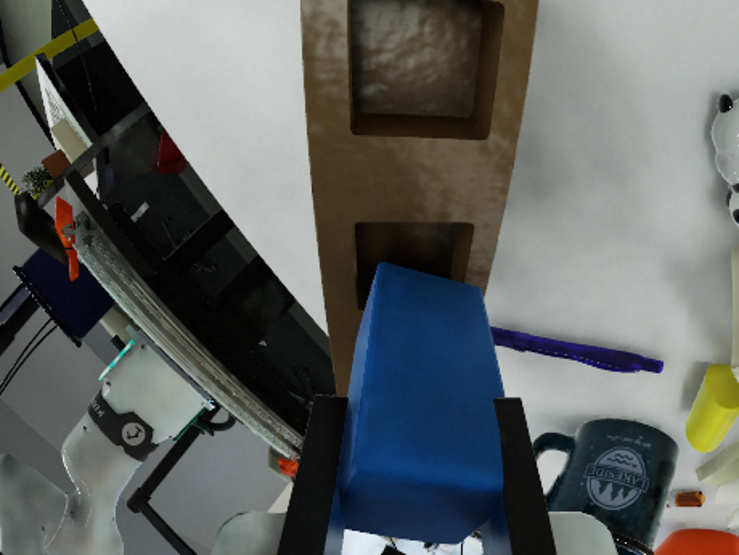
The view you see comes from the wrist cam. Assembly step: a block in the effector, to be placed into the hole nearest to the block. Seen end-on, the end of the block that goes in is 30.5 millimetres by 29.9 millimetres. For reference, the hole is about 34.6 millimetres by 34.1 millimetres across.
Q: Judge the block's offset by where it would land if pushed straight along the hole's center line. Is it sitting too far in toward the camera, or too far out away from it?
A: Too far out away from it
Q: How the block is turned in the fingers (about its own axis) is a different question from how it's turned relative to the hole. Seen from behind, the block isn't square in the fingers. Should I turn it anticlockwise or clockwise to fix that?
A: anticlockwise
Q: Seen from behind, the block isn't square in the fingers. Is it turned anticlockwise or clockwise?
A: clockwise
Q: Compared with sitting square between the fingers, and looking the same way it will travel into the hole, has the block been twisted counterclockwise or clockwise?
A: clockwise
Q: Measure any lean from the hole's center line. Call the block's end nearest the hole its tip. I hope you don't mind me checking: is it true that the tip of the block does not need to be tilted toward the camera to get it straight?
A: No
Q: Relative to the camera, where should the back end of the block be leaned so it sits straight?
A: Away from the camera
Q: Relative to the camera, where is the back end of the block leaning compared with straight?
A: Toward the camera
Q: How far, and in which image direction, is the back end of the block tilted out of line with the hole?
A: 4° to the left
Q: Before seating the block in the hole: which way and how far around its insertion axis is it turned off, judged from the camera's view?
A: clockwise 14°
